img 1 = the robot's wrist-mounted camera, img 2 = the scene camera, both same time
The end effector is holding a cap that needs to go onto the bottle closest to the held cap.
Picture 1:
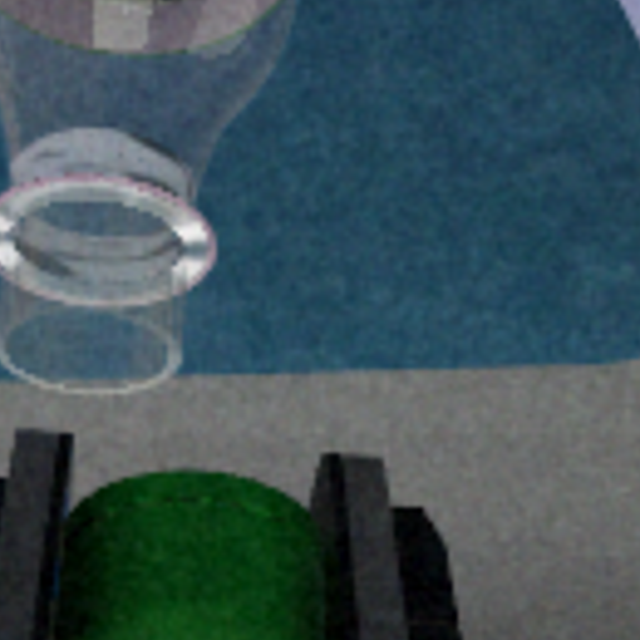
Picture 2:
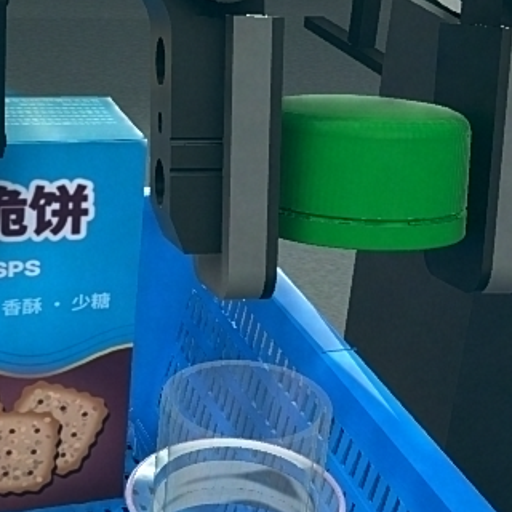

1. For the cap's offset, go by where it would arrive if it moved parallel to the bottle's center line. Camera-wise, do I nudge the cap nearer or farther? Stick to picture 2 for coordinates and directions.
nearer
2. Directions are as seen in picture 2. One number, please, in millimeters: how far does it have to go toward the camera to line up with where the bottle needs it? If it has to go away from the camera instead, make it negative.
+8.0 mm
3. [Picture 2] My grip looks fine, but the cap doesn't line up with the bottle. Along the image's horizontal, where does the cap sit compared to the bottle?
To the right of it.
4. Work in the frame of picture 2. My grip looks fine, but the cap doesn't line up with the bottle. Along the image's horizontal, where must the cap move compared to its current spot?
To the left of it.
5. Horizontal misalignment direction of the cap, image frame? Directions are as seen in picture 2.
right
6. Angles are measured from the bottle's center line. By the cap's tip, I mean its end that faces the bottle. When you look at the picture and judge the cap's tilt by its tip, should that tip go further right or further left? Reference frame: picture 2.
The tip should go further left.
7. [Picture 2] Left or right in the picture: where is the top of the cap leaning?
Left
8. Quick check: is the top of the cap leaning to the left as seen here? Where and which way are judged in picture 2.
Yes.
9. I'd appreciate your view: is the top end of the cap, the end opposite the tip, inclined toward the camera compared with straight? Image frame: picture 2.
No
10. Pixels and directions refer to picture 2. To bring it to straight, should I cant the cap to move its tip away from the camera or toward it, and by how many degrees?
Tip away from the camera, 10.4°
